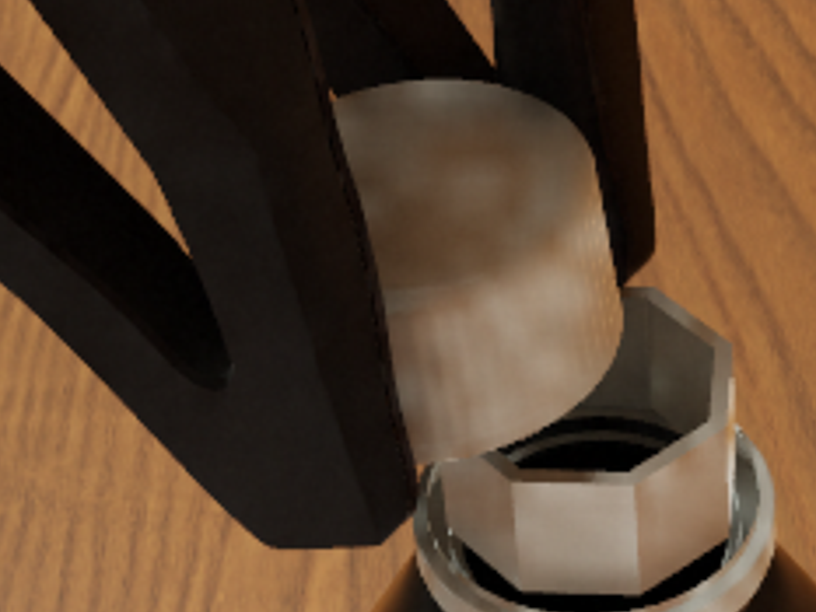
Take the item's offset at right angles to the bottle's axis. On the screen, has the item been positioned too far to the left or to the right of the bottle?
It has been positioned too far to the left.
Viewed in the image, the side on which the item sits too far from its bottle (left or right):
Left
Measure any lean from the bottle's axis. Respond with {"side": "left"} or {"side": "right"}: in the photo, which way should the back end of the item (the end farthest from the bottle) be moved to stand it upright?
{"side": "right"}
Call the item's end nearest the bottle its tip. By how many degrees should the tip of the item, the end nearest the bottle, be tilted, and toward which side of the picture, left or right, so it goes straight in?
4.2° to the left
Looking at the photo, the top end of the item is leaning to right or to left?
left
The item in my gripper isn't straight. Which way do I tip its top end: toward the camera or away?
Toward the camera.
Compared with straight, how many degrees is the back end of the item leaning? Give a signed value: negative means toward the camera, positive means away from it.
+4.0°
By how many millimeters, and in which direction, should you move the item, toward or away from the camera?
2 mm toward the camera
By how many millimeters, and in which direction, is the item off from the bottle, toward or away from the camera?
2 mm away from the camera
